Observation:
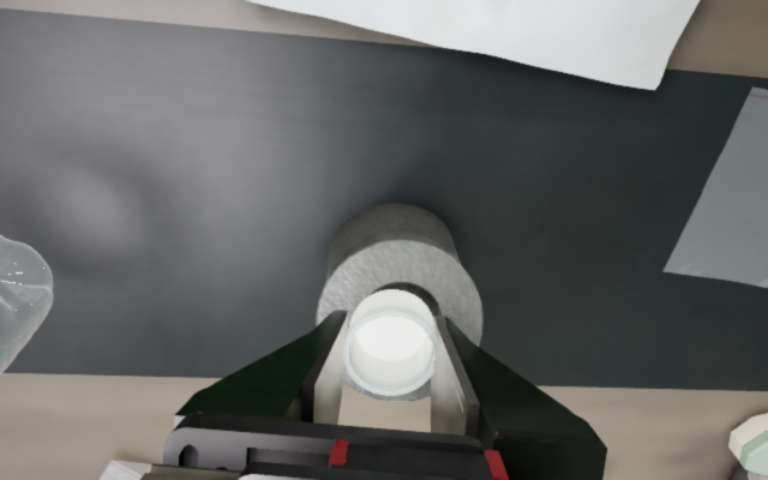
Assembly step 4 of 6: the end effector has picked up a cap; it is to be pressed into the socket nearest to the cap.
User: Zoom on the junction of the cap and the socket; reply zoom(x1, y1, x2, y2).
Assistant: zoom(290, 230, 470, 410)
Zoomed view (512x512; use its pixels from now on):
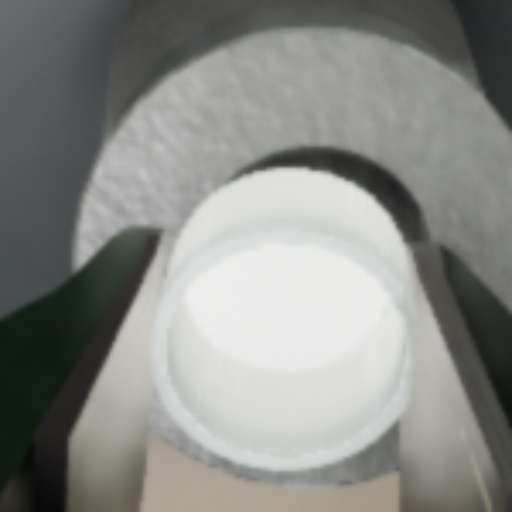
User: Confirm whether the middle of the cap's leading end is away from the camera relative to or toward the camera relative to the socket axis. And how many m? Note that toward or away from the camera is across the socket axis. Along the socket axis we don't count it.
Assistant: toward, 0.0003 m
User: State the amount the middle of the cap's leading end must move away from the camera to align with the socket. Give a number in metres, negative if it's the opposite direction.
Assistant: 0.0003
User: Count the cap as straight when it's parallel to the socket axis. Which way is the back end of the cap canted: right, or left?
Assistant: It's canted left.
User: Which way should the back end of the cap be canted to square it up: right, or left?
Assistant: It should be canted right.
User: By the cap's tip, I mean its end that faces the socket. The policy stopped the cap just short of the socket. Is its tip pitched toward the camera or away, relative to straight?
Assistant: Its tip is pitched toward the camera.
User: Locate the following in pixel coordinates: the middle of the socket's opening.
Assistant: (311, 263)
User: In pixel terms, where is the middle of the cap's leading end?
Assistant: (289, 271)
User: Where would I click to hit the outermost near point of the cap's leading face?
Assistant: (276, 161)
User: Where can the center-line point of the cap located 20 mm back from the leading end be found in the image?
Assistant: (286, 347)
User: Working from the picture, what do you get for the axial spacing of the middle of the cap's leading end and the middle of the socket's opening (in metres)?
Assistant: 0.0035 m
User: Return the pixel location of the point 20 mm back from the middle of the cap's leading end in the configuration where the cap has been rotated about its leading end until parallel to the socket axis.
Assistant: (293, 325)
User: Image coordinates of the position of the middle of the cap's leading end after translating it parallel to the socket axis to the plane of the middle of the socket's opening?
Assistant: (288, 263)
